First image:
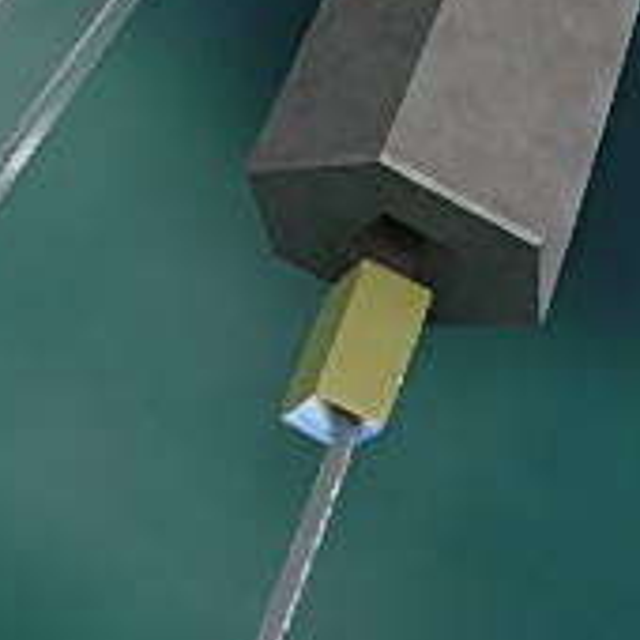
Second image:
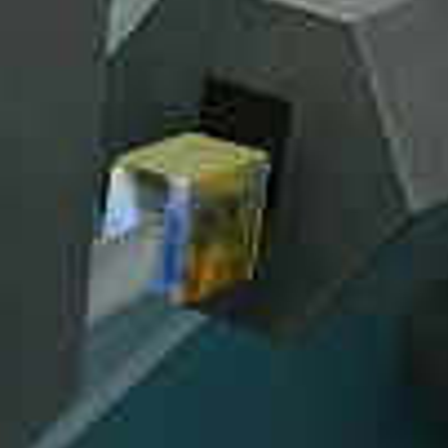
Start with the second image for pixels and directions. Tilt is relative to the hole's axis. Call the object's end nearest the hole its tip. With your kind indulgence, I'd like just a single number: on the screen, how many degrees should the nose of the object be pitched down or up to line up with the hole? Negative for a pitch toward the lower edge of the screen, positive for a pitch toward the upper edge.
+1.7°
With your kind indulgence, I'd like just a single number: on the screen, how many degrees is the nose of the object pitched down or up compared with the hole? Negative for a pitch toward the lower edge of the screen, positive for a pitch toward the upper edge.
-1.7°
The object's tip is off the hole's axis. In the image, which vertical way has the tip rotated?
Down
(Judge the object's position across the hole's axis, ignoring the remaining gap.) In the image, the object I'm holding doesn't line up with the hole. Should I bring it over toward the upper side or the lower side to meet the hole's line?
upper
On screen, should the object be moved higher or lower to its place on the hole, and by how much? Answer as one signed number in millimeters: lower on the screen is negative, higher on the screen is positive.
+2.4 mm
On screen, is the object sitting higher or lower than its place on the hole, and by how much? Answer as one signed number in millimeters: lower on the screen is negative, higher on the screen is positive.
-2.4 mm
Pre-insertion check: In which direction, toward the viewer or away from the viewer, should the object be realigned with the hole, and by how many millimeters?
Toward the viewer, 1.0 mm
